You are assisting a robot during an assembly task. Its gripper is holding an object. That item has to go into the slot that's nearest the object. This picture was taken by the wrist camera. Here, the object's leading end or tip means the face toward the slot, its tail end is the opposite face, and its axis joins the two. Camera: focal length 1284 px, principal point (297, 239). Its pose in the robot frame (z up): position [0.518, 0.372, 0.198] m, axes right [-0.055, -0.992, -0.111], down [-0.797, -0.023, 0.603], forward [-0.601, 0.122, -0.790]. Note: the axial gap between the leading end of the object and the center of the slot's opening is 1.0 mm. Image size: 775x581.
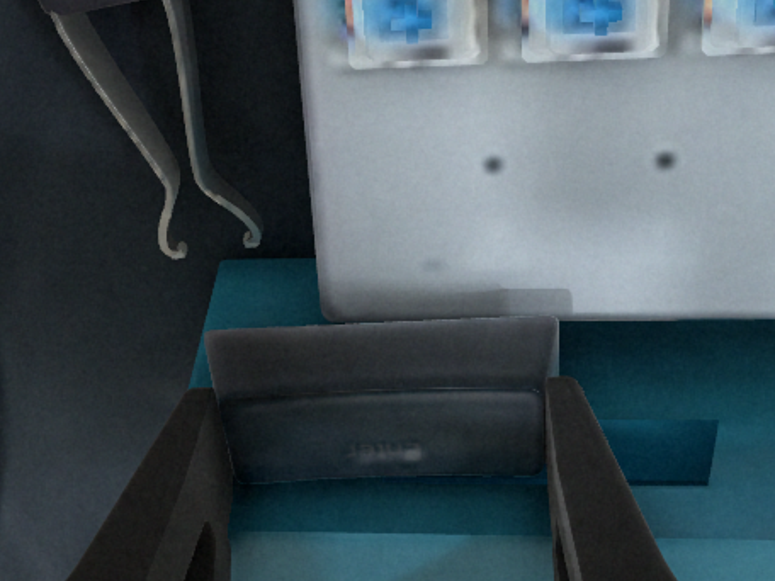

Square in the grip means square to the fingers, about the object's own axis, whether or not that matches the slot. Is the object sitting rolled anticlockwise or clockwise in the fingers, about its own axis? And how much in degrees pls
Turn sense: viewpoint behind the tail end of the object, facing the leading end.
anticlockwise, 1°
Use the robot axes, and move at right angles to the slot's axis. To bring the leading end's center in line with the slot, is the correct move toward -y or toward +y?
-y
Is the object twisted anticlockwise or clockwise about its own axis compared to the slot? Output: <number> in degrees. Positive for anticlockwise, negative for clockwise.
2
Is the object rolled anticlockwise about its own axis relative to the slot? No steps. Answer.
yes
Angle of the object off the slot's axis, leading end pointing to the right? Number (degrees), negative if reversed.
1
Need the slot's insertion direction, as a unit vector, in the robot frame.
[-1.00, -0.05, 0.00]
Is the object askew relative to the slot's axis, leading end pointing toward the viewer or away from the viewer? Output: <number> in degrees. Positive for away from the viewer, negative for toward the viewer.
-1
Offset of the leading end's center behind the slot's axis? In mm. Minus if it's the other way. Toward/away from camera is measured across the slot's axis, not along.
-2.2
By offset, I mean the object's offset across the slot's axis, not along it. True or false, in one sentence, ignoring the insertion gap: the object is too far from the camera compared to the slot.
False, it is not too far from the camera.
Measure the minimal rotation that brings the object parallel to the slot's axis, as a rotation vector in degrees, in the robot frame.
[0, -1, -1]
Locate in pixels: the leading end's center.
(388, 461)
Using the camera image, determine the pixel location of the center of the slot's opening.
(540, 451)
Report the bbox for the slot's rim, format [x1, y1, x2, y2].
[370, 418, 719, 486]
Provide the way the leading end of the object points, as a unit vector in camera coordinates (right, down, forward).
[0.12, 0.81, 0.57]
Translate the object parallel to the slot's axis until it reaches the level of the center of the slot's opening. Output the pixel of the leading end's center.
(389, 466)
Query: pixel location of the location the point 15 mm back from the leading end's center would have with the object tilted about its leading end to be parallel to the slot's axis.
(380, 370)
